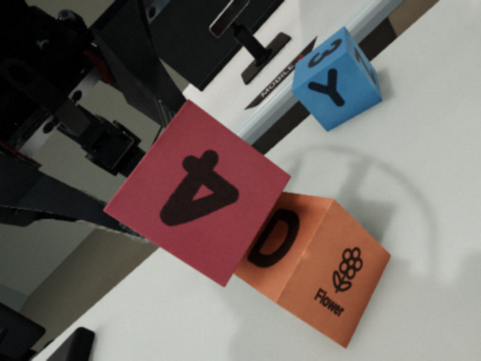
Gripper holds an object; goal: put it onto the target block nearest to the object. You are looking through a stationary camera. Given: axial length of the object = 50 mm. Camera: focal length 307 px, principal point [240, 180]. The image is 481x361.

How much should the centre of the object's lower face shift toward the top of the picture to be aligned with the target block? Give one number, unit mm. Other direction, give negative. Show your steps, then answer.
Leading end at [240, 226], target block at [272, 235]
Gap along the axis ≈ 16.8 mm
Pushed straight on, it lands at [265, 245]
Its miss has a component of 11.7 px toward the bottom of the picture
Scale that way ≈ 2.08 px/mm
Offset = 11.7 / 2.08 = 5.6 mm
=> +5.6
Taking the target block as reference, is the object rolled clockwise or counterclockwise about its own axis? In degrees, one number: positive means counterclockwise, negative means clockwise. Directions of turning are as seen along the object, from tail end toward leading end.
+1
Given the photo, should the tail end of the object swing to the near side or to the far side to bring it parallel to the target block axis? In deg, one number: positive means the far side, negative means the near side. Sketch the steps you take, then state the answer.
If it were straight, the object would be seen about 60° from end-on
It's seen about 74° from end-on
Its tail end leans 74 - 60 = 14° to the far side, so its leading end points to the near side
=> -14
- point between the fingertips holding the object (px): [203, 202]
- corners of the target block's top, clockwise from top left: [270, 189], [334, 197], [275, 303], [221, 266]
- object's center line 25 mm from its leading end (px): [196, 195]
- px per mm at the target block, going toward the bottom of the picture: 2.1
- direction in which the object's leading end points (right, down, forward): [0.80, 0.58, 0.18]
